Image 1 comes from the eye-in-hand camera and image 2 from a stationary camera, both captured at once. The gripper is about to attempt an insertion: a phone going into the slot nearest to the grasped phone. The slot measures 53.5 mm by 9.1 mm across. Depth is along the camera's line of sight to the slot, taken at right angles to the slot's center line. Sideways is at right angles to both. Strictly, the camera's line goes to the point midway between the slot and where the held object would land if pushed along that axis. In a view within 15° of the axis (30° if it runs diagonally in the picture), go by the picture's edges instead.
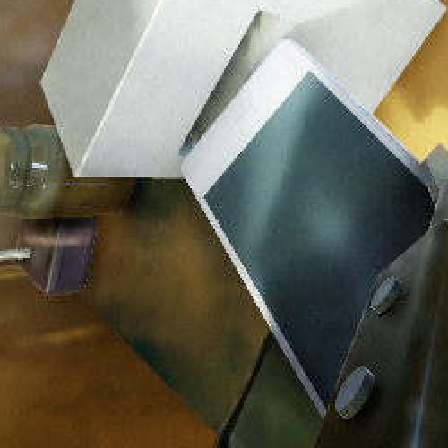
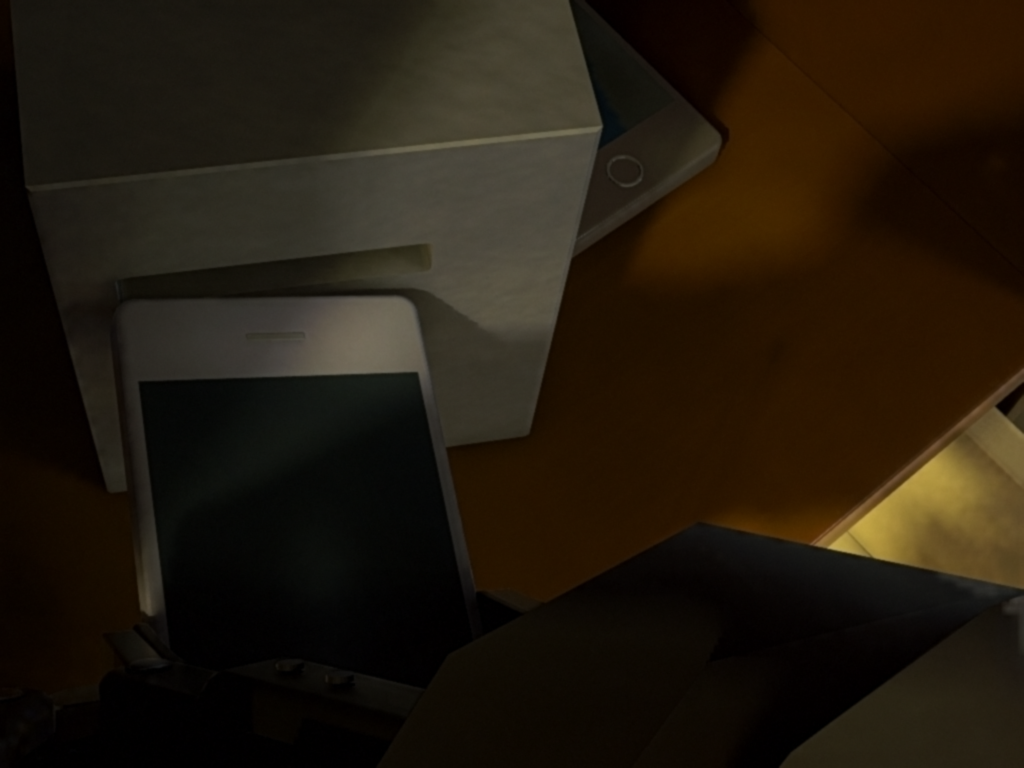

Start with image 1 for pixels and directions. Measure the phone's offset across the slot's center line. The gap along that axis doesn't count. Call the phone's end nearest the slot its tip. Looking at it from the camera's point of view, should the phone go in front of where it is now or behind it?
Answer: front
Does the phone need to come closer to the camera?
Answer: Yes.
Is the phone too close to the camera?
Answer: No.
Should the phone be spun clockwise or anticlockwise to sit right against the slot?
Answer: anticlockwise
